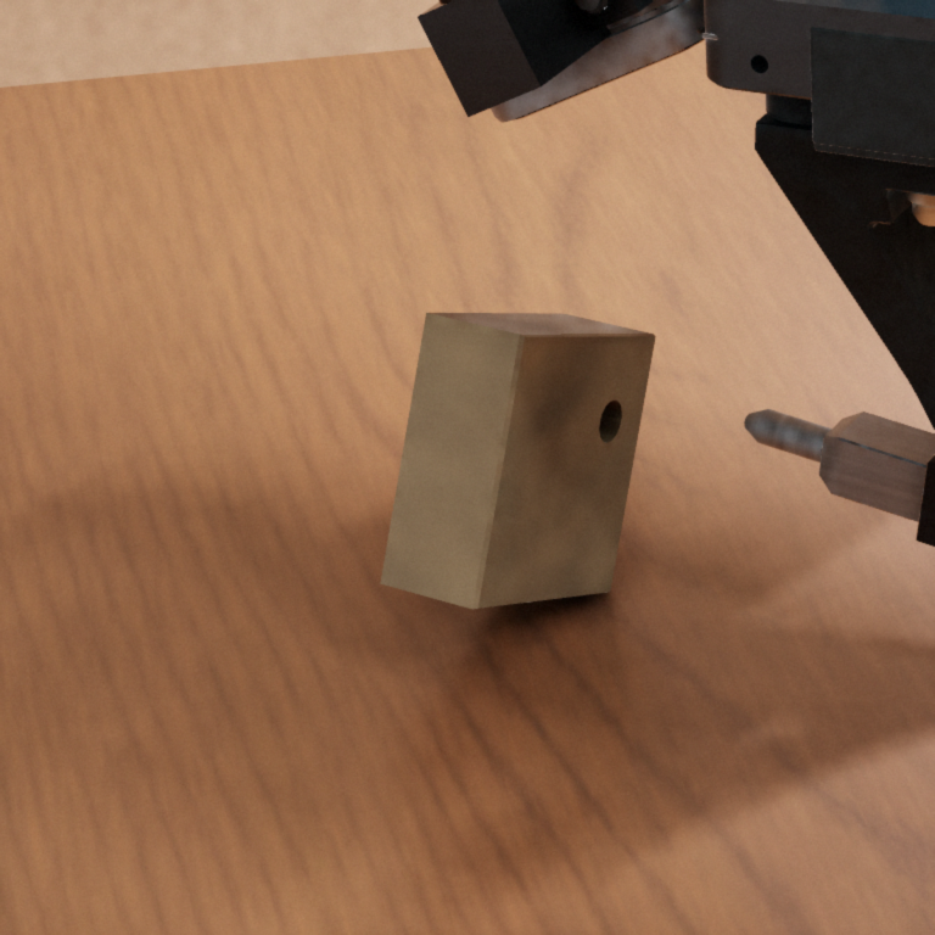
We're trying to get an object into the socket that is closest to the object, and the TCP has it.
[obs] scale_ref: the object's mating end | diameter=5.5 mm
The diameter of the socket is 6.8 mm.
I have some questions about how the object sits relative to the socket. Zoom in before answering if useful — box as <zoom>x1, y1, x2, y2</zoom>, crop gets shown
<zoom>525, 130, 935, 540</zoom>
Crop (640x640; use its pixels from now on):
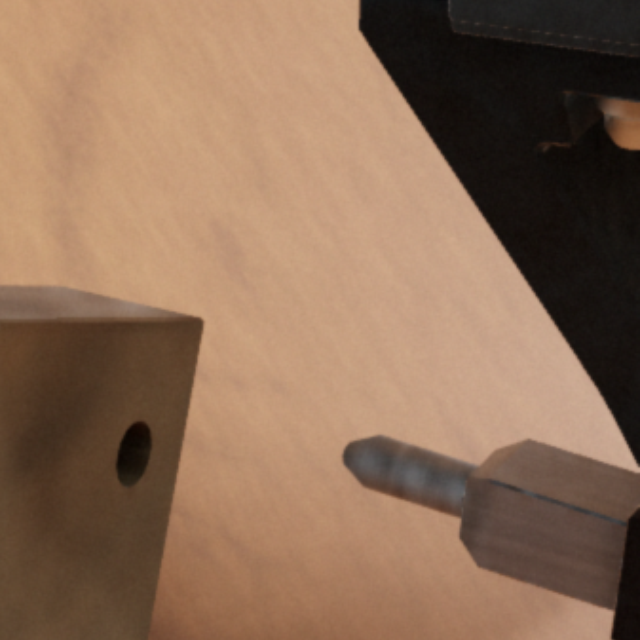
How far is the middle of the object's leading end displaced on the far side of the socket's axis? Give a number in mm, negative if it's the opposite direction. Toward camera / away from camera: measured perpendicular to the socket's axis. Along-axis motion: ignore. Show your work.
Leading end at (345, 452), socket at (134, 454)
Gap along the axis ≈ 22.1 mm
Pushed straight in, it lands at (152, 406)
Its miss has a component of 6.6 px further from the camera
Scale that way ≈ 4.67 px/mm
Offset = 6.6 / 4.67 = 1.4 mm
So: +1.4
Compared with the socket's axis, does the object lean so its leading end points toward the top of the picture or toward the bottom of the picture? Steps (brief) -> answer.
Leading end at (345, 452)
20 mm back along its center line: (531, 511)
If it were straight, that would be at (527, 495)
The difference has a component of 14.9 px toward the bottom of the picture
At about 10.32 px/mm, that's 14.9 / 10.32 = 1.4 mm
Its rear end leans asin(1.4 / 20) = 4° that way, so its leading end points toward the top of the picture
So: Up
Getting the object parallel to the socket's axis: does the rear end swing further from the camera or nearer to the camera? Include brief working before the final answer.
If it were straight, the object would be seen about 64° from end-on
It's seen about 71° from end-on
Its rear end leans 71 - 64 = 7° further from the camera, so its leading end points nearer to the camera
So: Nearer
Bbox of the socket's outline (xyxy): [116, 420, 151, 487]
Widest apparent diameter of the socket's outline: 68 px
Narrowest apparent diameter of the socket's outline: 32 px
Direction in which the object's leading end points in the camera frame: [-0.88, -0.29, 0.38]
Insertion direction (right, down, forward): [-0.84, -0.21, 0.50]
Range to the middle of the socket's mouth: 58.9 cm
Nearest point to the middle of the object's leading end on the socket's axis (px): (327, 501)
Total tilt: 8°
